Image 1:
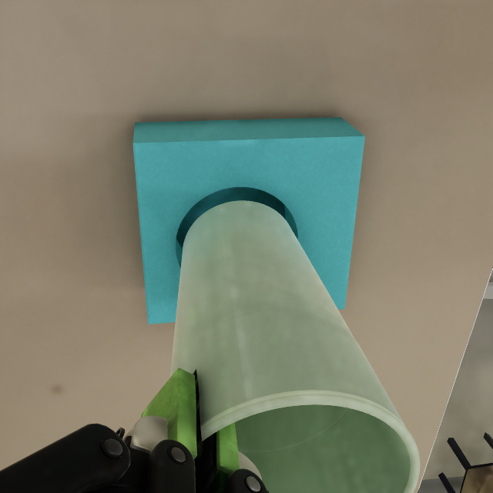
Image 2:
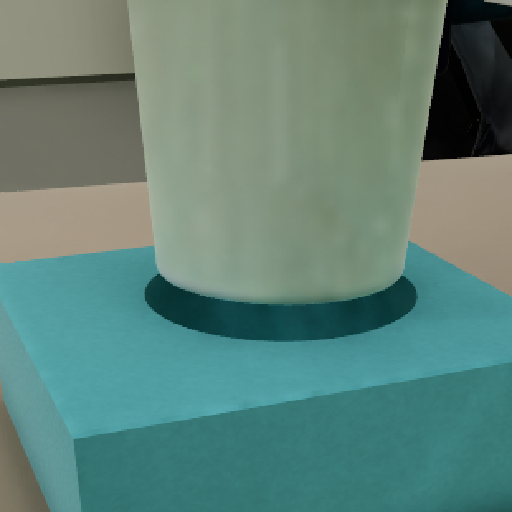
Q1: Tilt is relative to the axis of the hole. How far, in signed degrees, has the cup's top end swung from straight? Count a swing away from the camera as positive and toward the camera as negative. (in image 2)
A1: +4°
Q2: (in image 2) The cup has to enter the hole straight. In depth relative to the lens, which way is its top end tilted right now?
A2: Away from the lens
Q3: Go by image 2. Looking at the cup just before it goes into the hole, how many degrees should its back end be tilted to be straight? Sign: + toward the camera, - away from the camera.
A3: +4°
